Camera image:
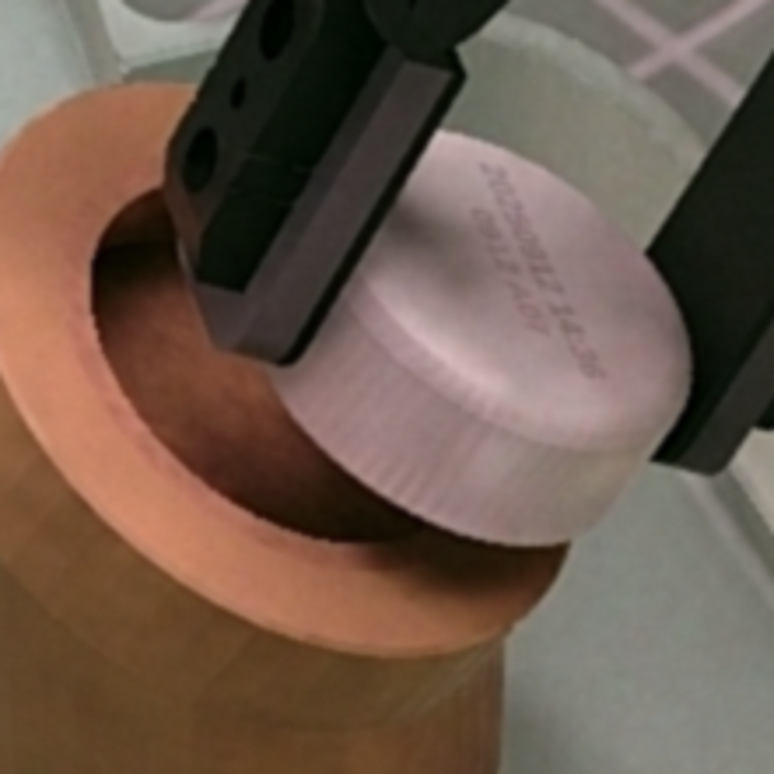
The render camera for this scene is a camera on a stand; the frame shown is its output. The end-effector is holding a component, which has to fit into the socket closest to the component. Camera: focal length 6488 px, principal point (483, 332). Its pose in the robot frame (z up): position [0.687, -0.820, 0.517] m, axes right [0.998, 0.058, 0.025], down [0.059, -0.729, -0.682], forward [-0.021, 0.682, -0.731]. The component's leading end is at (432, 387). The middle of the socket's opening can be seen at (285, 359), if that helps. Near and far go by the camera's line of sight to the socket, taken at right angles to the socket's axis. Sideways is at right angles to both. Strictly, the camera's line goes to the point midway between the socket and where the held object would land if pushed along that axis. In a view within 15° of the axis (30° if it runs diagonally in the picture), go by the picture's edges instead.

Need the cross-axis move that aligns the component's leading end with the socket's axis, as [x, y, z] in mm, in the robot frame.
[-11.2, 1.7, 6.4]
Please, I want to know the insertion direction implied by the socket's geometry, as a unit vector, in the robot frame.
[-0.50, -0.03, -0.86]
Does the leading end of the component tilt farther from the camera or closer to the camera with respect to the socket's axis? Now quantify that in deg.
6° closer
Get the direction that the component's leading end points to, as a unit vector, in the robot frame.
[-0.46, -0.17, -0.87]
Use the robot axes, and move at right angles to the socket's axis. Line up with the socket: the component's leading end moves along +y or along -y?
+y
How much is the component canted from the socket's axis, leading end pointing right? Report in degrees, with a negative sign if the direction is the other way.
5
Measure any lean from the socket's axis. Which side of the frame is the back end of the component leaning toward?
Left
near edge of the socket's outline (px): (186, 467)
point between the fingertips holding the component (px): (468, 318)
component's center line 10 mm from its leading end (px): (484, 315)
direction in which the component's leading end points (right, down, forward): [-0.49, 0.69, 0.53]
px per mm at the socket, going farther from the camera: 6.7
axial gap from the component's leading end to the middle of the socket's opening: 6.2 mm
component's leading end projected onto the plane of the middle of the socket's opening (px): (399, 424)
